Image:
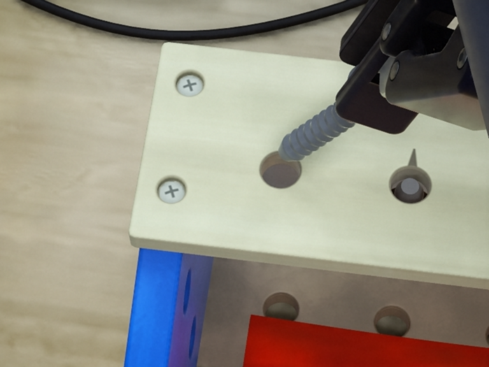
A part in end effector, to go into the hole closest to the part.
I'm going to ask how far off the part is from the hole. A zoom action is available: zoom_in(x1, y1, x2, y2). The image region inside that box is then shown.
zoom_in(210, 70, 370, 230)
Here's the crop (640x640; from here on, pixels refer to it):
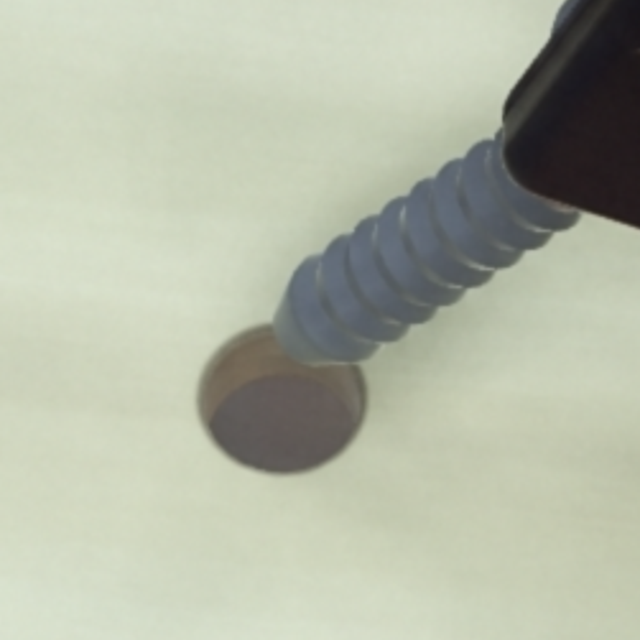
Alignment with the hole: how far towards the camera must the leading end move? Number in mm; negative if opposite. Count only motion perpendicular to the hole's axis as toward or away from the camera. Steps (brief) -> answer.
Leading end at (301, 332), hole at (281, 398)
Gap along the axis ≈ 6.6 mm
Pushed straight in, it lands at (301, 370)
Its miss has a component of 27.3 px farther from the camera
Scale that way ≈ 11.6 px/mm
Offset = 27.3 / 11.6 = 2.4 mm
Final answer: 2.4
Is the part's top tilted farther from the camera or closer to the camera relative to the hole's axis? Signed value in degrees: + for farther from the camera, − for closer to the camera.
4
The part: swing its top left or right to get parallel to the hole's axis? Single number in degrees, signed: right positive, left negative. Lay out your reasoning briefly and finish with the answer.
Leading end at (301, 332)
20 mm back along its center line: (464, 224)
If it were straight, that would be at (301, 211)
The difference has a component of 163.8 px right
At about 13.43 px/mm, that's 163.8 / 13.43 = 12.2 mm
Its top leans asin(12.2 / 20) = 38° that way, so its leading end points left
Final answer: -38
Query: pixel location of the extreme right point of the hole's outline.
(361, 397)
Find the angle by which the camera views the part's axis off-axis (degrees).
47 degrees
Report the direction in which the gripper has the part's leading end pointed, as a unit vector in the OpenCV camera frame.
[-0.60, 0.39, 0.70]
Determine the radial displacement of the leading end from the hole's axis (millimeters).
2.8 mm
